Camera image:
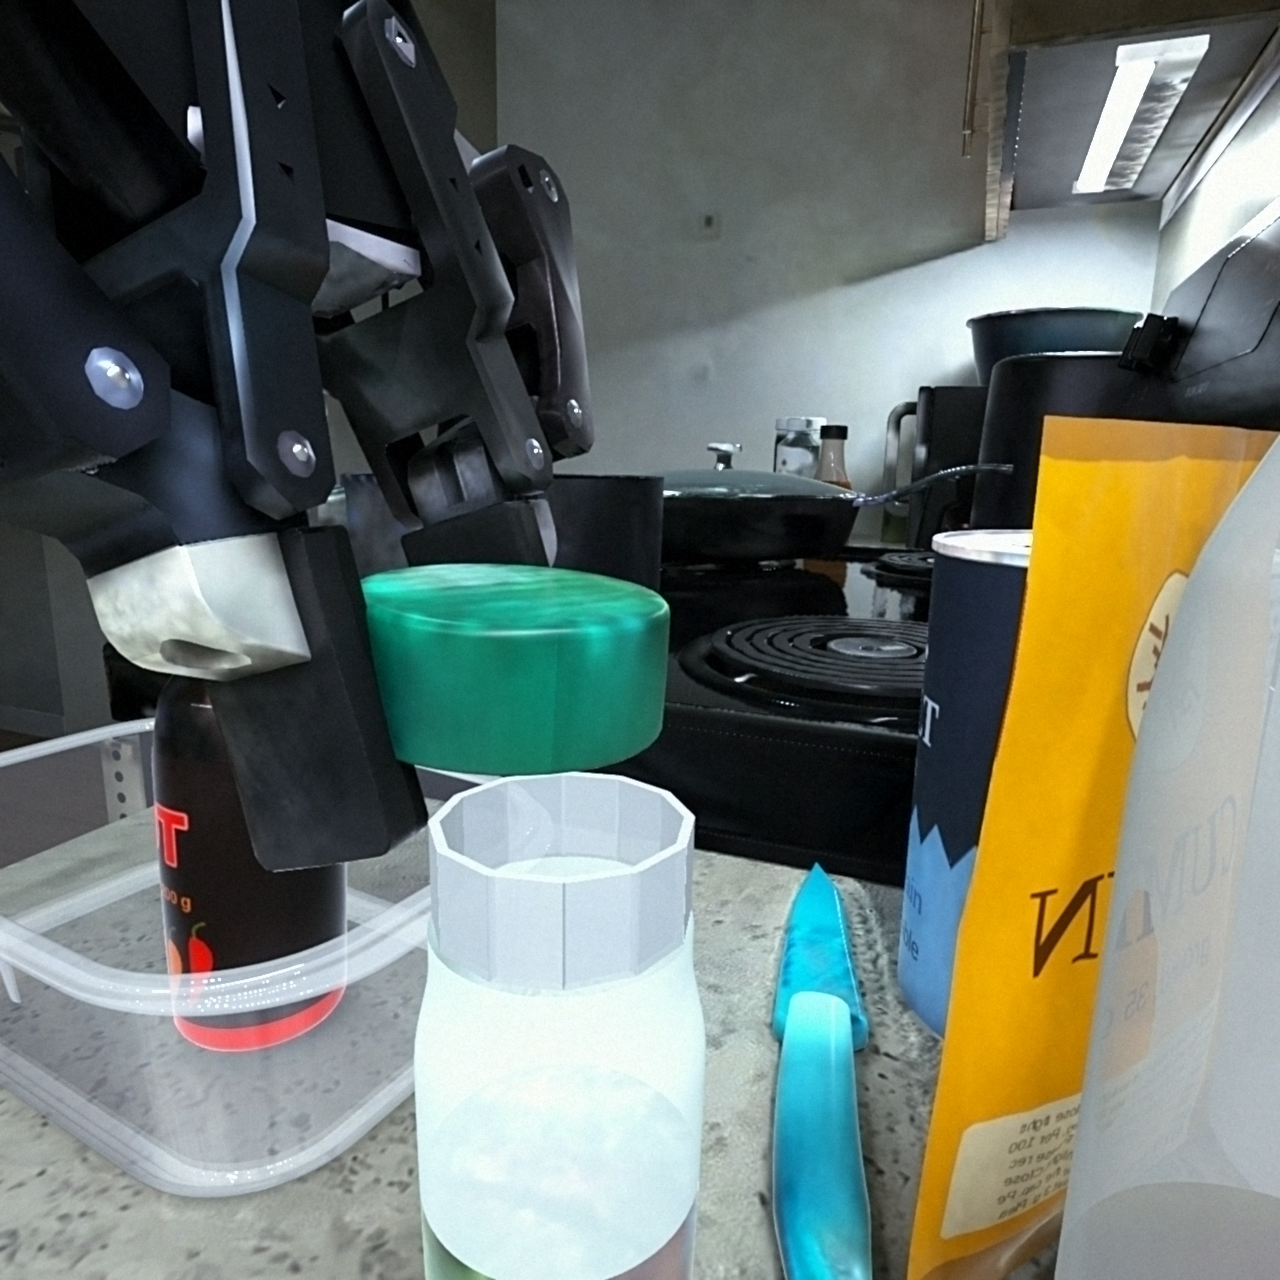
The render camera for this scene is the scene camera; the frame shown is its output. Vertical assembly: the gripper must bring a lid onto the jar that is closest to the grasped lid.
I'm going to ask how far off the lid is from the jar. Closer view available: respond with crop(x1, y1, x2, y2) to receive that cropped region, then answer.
crop(240, 330, 920, 1010)
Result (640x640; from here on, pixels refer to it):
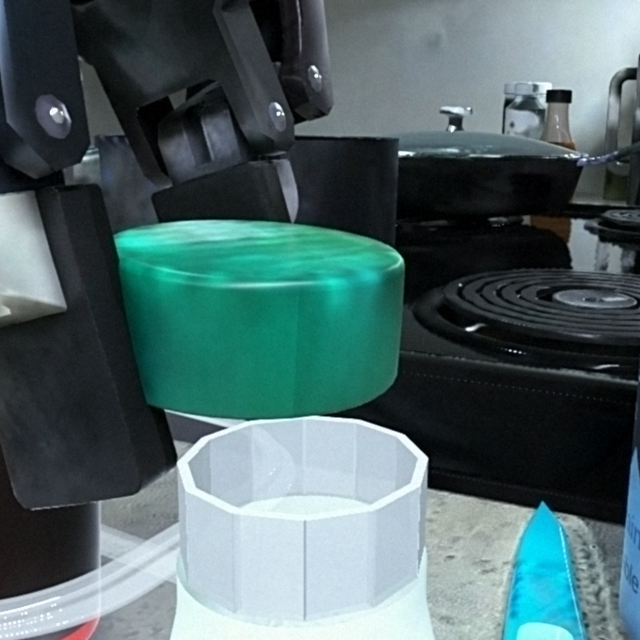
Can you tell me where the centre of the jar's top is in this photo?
(304, 460)
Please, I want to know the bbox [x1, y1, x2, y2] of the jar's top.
[177, 415, 427, 519]
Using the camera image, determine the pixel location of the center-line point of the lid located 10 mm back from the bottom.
(255, 297)
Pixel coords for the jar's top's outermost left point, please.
(177, 464)
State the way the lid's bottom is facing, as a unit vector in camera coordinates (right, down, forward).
[-0.08, 0.97, 0.23]
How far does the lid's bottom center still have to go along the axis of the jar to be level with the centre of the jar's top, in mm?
14 mm
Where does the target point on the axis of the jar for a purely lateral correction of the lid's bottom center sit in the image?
(304, 368)
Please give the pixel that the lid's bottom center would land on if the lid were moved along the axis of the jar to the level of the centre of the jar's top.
(253, 454)
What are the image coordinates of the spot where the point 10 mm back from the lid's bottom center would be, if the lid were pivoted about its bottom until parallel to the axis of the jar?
(251, 296)
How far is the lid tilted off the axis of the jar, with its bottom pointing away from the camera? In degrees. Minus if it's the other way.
1.8
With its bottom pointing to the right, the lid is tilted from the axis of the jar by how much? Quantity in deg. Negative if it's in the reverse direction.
-3.3
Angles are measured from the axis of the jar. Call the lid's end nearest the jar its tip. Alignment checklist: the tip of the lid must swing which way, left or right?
right
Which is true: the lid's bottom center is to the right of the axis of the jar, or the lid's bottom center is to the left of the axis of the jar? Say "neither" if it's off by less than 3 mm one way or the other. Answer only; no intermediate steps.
Left
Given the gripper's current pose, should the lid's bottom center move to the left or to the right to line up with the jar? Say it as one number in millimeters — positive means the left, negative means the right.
-7
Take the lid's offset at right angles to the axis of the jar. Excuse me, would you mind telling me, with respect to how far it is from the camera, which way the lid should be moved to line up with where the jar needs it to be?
Nearer the camera
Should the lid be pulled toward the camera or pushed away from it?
pulled
